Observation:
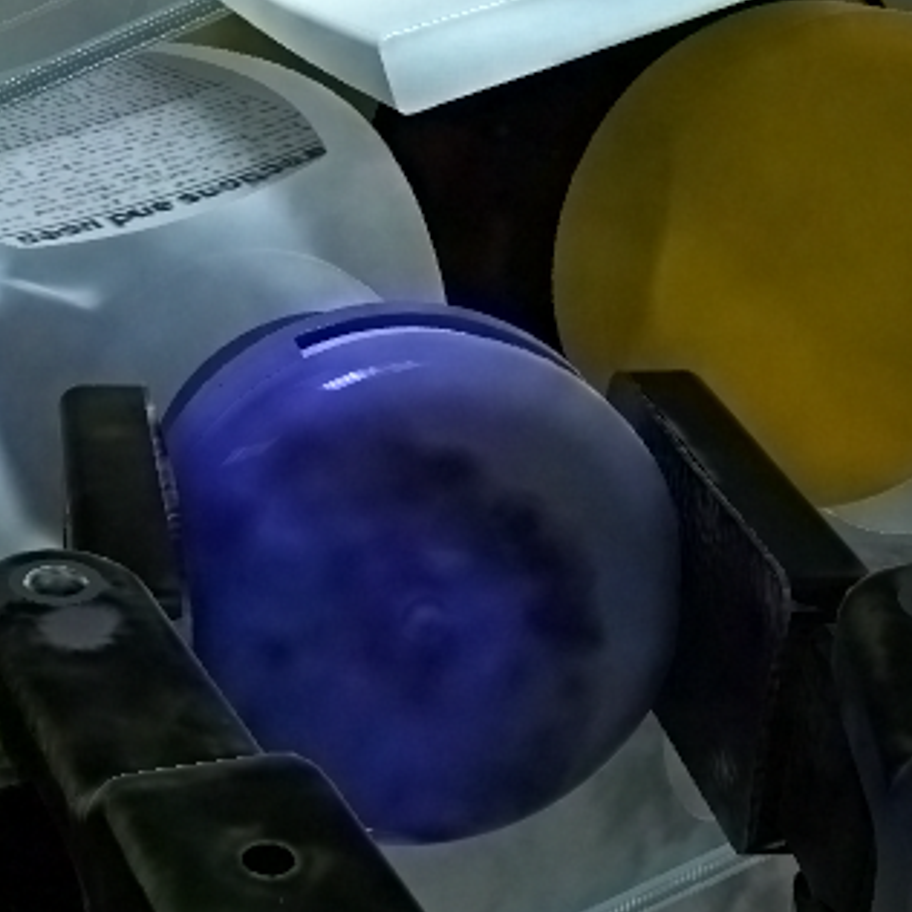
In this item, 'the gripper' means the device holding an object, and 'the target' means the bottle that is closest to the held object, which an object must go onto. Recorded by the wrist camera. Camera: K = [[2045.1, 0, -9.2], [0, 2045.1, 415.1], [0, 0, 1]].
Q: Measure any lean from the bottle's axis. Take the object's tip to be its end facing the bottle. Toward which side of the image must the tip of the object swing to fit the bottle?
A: Left

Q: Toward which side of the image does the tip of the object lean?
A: Right
